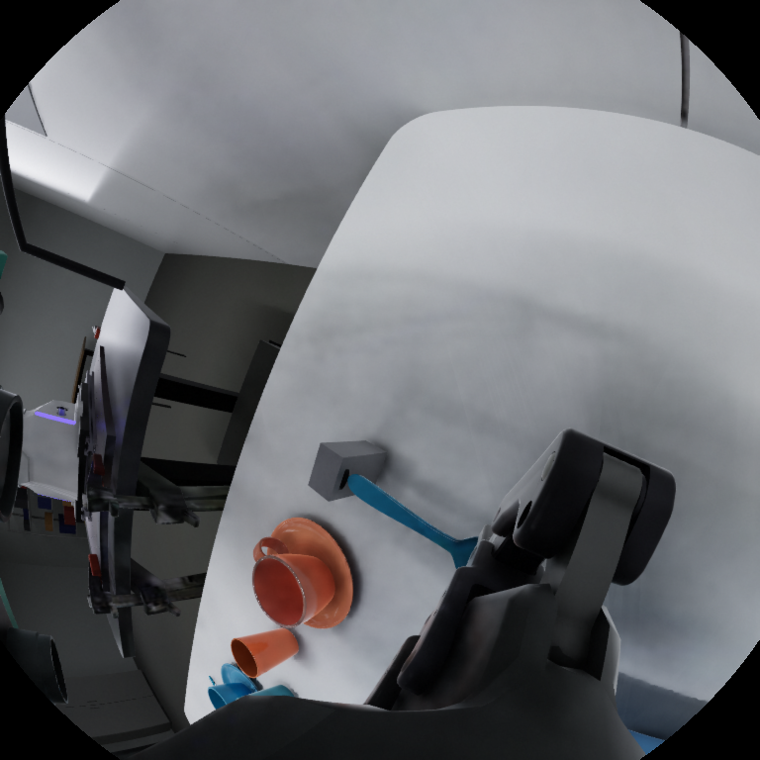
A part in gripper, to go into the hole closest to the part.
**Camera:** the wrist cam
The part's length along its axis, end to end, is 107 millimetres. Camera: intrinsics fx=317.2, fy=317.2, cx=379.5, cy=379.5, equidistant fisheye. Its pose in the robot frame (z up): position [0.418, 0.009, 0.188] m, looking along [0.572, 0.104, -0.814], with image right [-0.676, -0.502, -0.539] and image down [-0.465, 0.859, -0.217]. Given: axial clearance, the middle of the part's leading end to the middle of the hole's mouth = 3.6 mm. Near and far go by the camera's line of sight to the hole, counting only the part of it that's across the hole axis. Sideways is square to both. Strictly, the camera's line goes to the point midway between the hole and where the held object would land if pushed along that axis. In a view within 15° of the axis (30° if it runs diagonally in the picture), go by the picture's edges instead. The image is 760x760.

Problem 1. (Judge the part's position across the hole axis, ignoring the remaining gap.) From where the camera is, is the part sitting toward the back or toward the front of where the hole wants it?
front

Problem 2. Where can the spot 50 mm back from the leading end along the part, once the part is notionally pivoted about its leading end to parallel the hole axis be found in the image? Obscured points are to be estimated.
(418, 522)

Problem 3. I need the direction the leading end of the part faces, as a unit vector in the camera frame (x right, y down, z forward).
[-0.76, -0.31, 0.56]

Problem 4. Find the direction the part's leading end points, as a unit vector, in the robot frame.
[0.98, 0.17, 0.02]

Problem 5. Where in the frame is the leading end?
(349, 478)

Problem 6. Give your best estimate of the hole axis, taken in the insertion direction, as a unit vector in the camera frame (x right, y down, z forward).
[-0.75, -0.31, 0.58]

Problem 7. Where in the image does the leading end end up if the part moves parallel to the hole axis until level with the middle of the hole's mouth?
(345, 475)

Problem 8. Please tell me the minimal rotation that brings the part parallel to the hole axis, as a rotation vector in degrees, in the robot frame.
[0, 1, 0]

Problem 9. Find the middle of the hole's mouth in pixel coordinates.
(344, 479)

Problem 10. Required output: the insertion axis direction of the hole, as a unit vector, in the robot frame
[0.98, 0.17, 0.00]

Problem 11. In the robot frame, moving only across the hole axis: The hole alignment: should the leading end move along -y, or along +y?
+y

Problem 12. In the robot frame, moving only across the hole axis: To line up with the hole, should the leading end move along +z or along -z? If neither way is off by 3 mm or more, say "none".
none

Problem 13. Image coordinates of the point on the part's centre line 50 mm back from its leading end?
(419, 522)
